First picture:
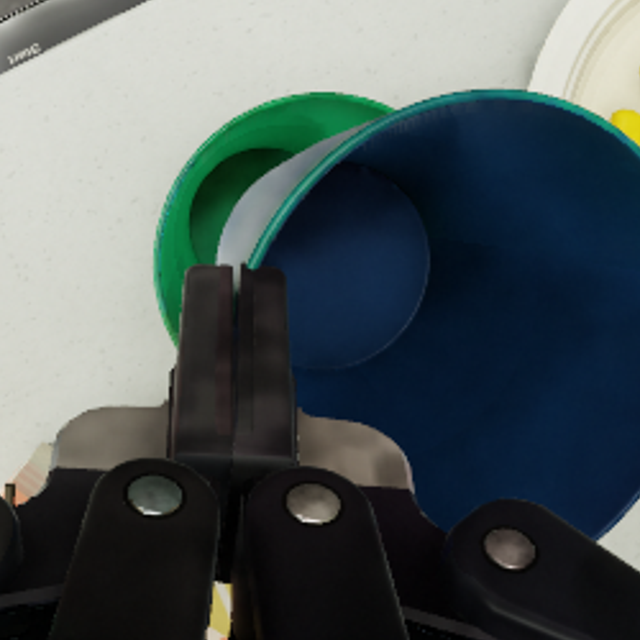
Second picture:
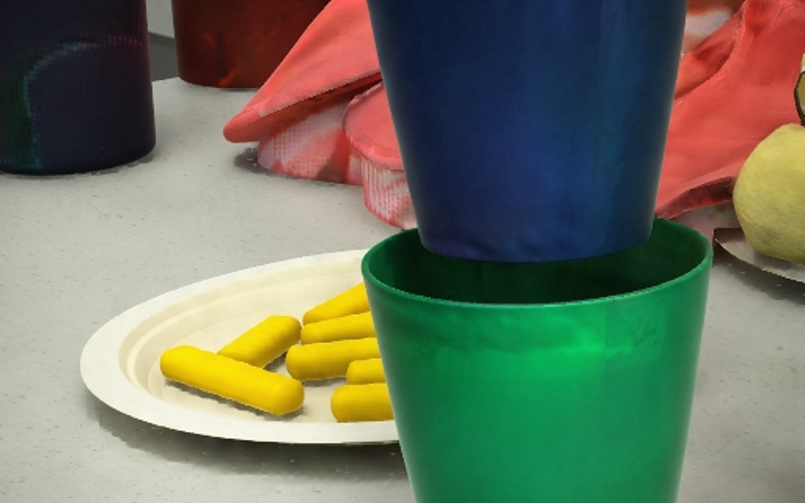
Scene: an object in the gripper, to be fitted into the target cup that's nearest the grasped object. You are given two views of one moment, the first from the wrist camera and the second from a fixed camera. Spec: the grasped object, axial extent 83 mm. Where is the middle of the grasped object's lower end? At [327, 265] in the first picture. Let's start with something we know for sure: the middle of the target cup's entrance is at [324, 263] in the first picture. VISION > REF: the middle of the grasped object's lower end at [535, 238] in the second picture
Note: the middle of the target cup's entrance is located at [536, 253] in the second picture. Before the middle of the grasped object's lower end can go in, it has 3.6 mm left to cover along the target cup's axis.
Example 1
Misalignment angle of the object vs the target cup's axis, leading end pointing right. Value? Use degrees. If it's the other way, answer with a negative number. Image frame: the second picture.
-1
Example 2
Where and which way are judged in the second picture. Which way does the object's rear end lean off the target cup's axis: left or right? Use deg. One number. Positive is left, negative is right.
-1
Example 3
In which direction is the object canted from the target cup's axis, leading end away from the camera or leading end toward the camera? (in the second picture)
toward
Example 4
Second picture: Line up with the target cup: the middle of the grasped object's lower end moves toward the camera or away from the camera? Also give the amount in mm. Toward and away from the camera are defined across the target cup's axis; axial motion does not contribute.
away, 0.3 mm
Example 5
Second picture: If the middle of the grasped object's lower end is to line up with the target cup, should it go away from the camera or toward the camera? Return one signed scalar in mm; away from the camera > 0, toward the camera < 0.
0.3
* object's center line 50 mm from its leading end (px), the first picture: [409, 315]
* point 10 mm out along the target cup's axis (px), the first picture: [335, 270]
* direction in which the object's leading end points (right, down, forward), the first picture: [-0.28, -0.08, 0.96]
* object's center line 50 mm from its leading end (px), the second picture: [528, 15]
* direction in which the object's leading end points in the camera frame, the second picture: [0.04, 0.97, 0.22]
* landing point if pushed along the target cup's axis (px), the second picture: [536, 254]
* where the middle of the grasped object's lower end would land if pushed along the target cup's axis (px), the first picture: [323, 263]
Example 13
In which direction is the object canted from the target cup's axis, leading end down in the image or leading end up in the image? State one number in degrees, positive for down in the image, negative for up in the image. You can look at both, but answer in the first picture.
-1
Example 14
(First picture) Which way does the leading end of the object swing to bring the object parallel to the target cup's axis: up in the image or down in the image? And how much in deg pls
down, 1°
